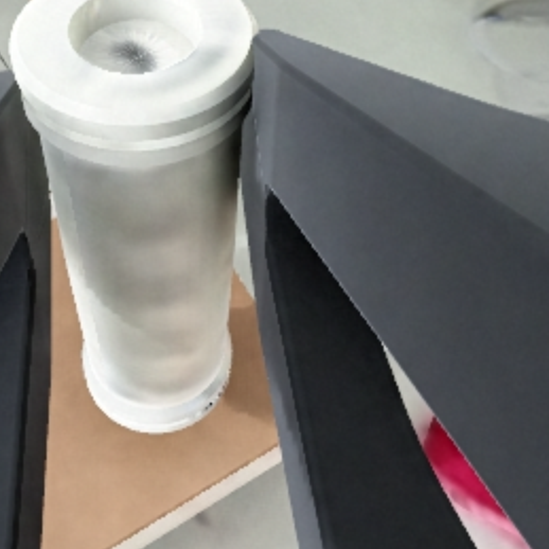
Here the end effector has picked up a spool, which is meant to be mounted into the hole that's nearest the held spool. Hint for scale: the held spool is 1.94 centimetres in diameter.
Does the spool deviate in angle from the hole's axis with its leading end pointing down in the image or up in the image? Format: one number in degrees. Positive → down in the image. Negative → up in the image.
12

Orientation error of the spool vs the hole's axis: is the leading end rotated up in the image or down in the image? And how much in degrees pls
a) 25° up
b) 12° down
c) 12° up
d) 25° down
b

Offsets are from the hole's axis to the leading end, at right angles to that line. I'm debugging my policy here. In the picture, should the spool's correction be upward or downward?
Upward

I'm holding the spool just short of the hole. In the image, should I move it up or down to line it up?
up

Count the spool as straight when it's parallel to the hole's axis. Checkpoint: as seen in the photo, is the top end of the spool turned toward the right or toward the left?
left

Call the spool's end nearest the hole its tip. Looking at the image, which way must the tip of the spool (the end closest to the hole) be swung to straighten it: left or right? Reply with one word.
left
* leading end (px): [158, 366]
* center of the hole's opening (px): [157, 355]
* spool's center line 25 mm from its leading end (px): [151, 262]
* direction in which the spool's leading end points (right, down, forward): [-0.02, 0.61, 0.79]
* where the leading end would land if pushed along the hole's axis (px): [158, 388]
